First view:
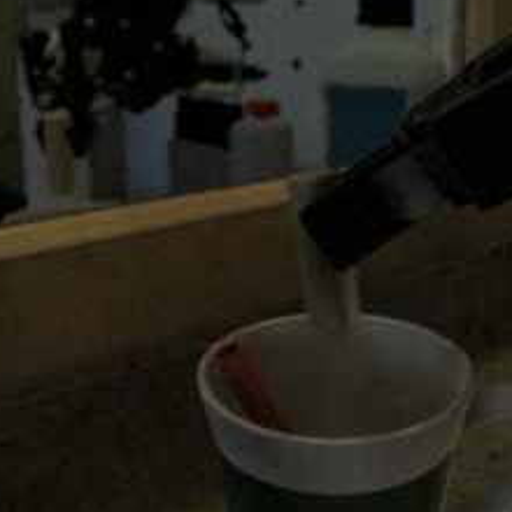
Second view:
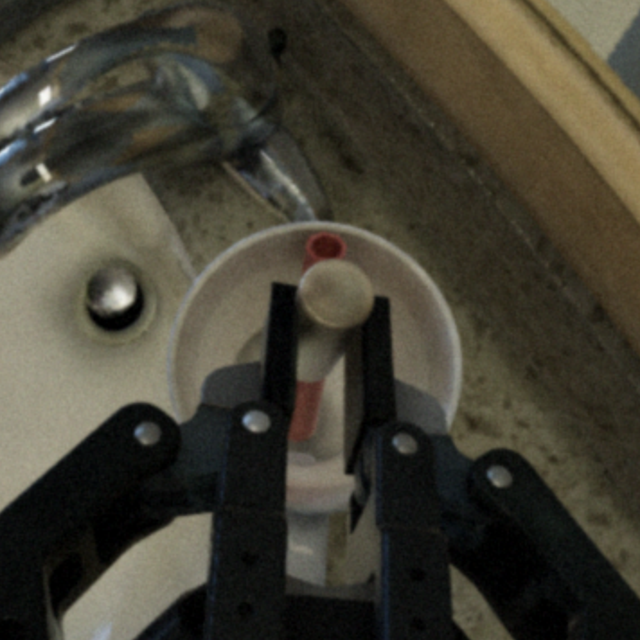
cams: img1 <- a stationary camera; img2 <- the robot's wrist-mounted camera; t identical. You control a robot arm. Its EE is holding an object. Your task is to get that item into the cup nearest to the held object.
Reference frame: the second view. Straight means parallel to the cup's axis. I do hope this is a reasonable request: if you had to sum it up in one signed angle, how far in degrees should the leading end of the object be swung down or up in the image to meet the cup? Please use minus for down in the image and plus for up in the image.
+8°
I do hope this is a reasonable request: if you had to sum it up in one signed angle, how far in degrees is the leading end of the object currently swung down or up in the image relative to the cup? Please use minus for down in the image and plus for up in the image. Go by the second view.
-8°
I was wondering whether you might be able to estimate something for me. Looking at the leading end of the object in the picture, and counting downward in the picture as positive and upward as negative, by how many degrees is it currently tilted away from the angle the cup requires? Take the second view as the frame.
+8°
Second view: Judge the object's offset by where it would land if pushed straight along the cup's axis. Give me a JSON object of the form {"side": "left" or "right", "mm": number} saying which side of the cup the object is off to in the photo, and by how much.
{"side": "left", "mm": 3.9}
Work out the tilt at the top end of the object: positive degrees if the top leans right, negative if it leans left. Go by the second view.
+5°
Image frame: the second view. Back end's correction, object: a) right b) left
b
